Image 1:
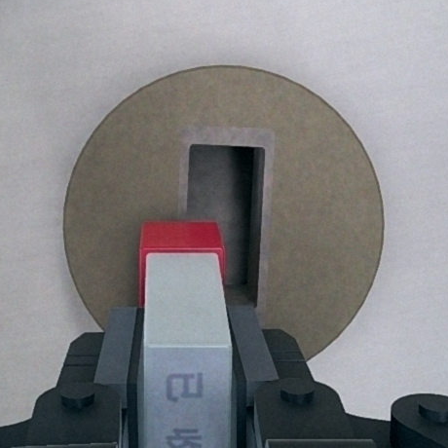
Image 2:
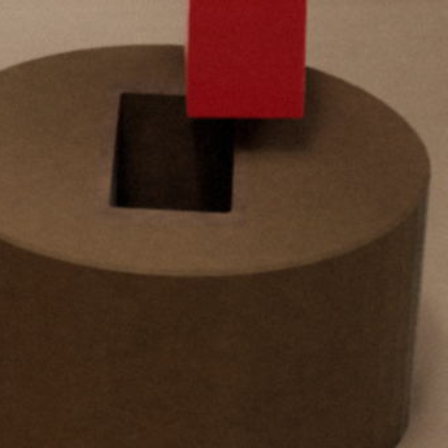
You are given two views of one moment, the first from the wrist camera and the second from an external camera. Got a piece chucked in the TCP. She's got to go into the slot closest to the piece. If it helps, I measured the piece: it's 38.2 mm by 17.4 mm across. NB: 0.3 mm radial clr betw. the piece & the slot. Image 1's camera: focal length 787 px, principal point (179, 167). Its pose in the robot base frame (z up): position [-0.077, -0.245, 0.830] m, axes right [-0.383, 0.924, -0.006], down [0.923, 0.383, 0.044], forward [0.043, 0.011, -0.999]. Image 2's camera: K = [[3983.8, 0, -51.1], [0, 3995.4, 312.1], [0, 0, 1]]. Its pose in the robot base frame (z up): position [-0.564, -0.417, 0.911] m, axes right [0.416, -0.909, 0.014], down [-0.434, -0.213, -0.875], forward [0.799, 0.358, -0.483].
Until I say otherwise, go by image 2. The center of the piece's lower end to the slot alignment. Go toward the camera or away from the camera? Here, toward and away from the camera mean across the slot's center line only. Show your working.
Leading end at (241, 79), slot at (174, 151)
Gap along the axis ≈ 4.1 mm
Pushed straight in, it lands at (240, 103)
Its miss has a component of 50.3 px away from the camera
Scale that way ≈ 2.9 px/mm
Offset = 50.3 / 2.9 = 17.3 mm
=> Toward
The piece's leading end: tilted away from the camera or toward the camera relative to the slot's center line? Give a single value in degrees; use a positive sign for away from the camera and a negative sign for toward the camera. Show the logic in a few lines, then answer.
If it were straight, the piece would be seen about 65° from end-on
It's seen about 72° from end-on
Its tail end leans 72 - 65 = 7° away from the camera, so its leading end points toward the camera
=> -7
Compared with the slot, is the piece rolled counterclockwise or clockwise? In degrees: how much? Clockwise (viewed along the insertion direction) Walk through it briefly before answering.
Across its leading end, its midline runs from (185, 79) to (298, 80)
Matched to the slot, that would run from (185, 78) to (298, 80)
So it's rolled about 2° counterclockwise
=> Counterclockwise, 2°
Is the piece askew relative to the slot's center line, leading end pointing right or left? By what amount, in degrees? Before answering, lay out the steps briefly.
Leading end at (241, 79)
10 mm back along its center line: (243, 17)
If it were straight, that would be at (245, 20)
The difference has a component of 1.9 px left
At about 6.57 px/mm, that's 1.9 / 6.57 = 0.3 mm
Its tail end leans asin(0.3 / 10) = 2° that way, so its leading end points right
=> Right, 2°
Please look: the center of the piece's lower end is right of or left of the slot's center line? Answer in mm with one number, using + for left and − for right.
-9.7
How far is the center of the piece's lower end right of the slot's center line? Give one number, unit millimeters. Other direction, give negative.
9.7
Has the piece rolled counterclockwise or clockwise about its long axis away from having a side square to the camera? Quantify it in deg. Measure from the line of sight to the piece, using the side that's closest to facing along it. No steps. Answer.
Counterclockwise, 2°
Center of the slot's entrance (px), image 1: (223, 226)
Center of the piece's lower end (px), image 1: (179, 300)
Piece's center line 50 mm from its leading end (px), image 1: (184, 400)
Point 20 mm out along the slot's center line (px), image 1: (228, 237)
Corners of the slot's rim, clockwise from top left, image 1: (189, 143), (265, 147), (257, 308), (181, 305)
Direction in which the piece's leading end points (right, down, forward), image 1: [-0.02, -0.18, 0.98]
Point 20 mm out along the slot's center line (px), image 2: (179, 29)
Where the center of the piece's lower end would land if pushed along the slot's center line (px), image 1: (179, 296)
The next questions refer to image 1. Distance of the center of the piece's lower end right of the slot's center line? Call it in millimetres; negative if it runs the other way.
-10.4
